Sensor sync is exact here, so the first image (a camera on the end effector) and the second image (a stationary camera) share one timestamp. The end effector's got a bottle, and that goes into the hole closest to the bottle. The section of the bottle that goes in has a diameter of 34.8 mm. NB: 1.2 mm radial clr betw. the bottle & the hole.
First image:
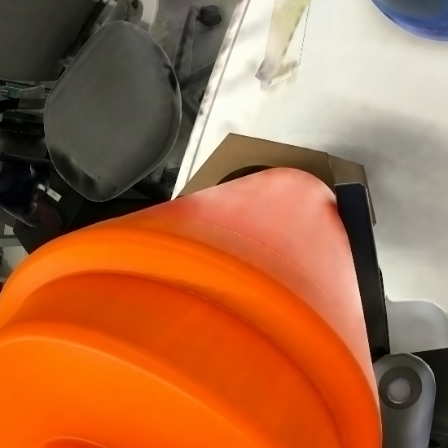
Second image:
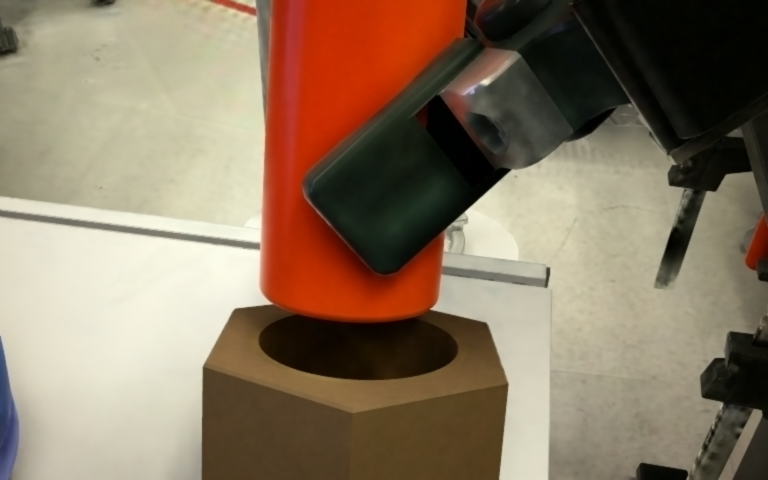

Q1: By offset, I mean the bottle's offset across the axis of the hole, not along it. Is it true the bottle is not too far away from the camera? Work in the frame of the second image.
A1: No
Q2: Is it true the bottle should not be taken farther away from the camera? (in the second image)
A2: Yes
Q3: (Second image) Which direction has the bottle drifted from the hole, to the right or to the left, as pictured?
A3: It has drifted to the left.
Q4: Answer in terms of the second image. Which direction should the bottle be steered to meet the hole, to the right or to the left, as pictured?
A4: It should be steered to the right.
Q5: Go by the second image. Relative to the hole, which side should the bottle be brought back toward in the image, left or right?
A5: Right
